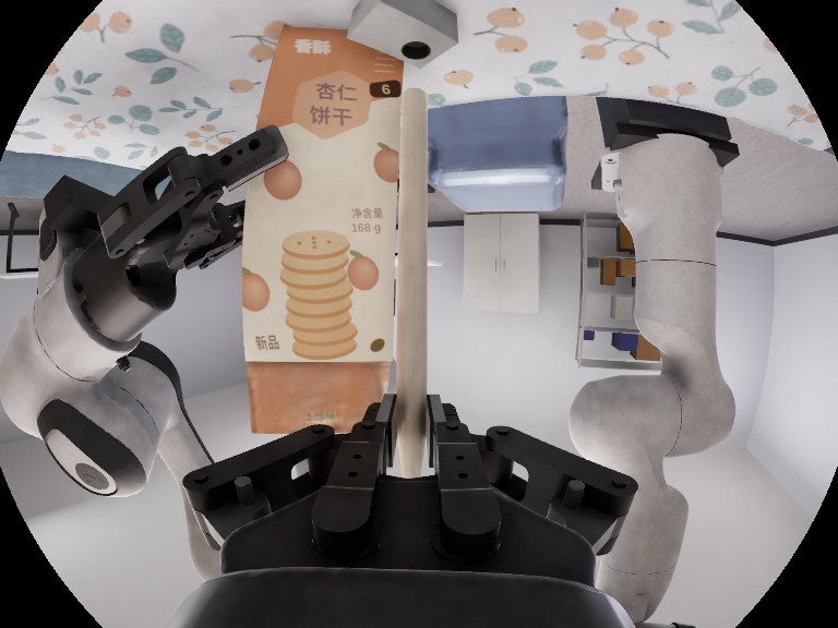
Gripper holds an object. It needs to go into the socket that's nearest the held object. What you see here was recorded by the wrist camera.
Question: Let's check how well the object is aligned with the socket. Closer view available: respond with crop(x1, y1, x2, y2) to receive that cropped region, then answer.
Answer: crop(350, 0, 540, 190)
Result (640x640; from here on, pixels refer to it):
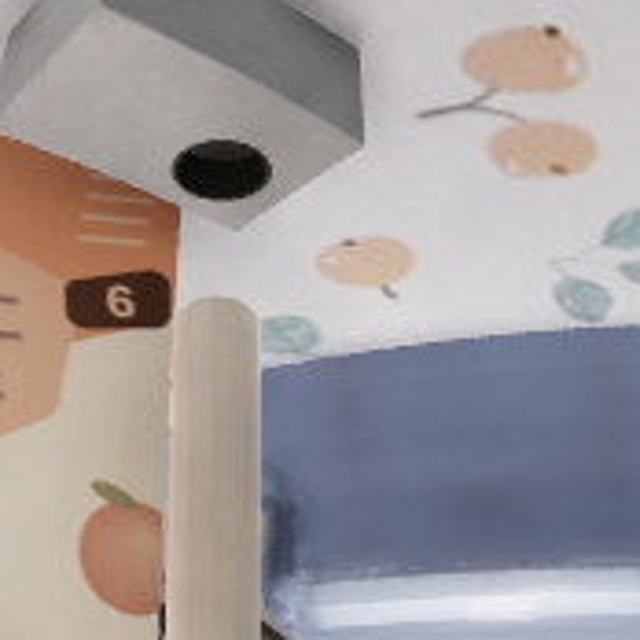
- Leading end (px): (217, 311)
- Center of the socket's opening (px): (221, 171)
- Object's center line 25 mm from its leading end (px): (215, 413)
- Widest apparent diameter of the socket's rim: 92 px
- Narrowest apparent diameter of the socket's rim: 56 px
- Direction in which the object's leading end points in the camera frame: [0.01, -1.00, 0.02]
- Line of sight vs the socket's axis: 46°
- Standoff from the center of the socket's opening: 34.7 mm
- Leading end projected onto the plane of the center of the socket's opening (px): (222, 183)
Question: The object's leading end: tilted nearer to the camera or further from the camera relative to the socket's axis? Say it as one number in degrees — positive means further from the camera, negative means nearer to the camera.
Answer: 6
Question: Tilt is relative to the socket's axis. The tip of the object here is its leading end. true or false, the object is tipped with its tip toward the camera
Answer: false
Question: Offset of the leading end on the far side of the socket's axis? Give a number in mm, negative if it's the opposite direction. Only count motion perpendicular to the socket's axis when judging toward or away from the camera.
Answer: 3.7
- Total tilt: 6°
